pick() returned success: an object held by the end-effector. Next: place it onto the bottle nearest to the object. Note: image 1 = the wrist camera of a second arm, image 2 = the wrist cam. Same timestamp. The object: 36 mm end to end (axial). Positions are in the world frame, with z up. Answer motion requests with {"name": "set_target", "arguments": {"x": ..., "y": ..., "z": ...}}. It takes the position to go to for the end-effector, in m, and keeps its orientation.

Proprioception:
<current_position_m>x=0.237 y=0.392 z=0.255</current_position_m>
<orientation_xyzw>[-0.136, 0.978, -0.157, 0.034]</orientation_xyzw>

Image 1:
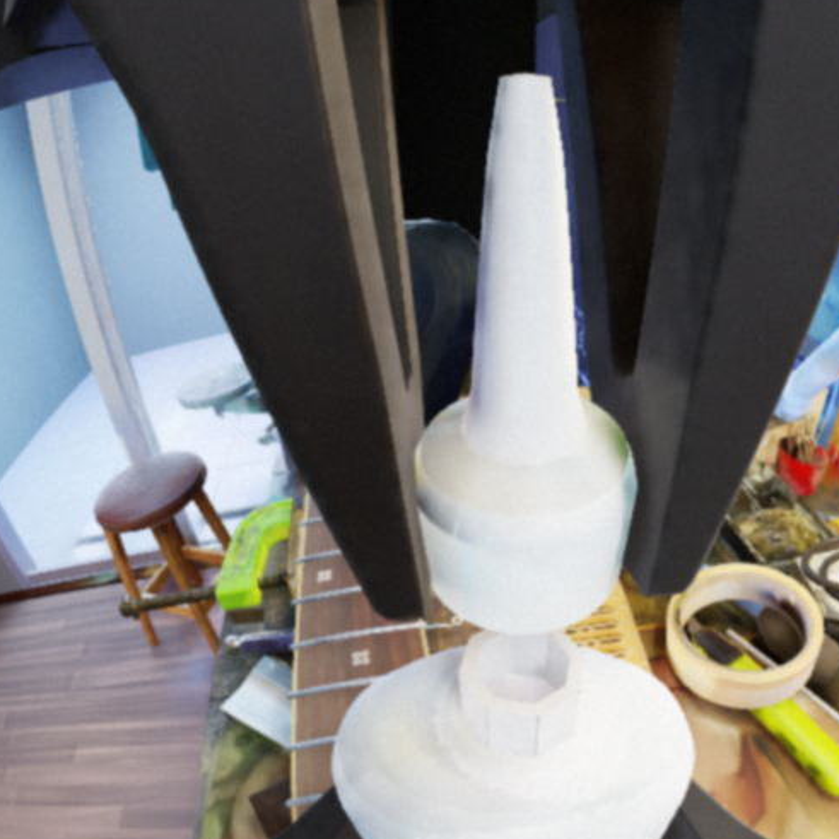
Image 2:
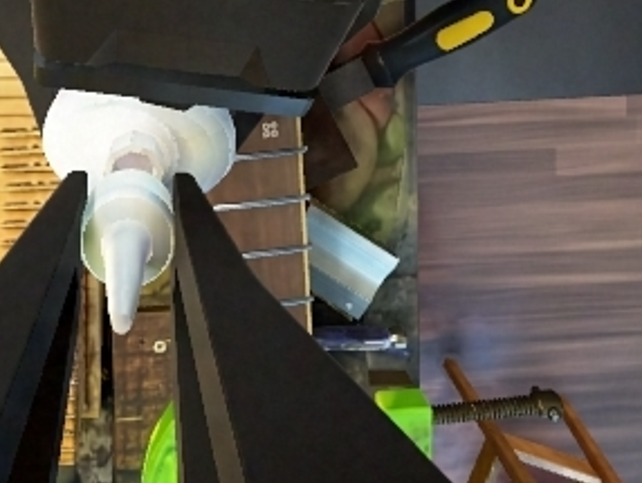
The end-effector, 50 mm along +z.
{"name": "set_target", "arguments": {"x": 0.237, "y": 0.392, "z": 0.305}}
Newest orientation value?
[-0.136, 0.978, -0.157, 0.034]
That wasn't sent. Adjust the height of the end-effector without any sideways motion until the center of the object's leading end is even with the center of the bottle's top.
{"name": "set_target", "arguments": {"x": 0.237, "y": 0.392, "z": 0.243}}
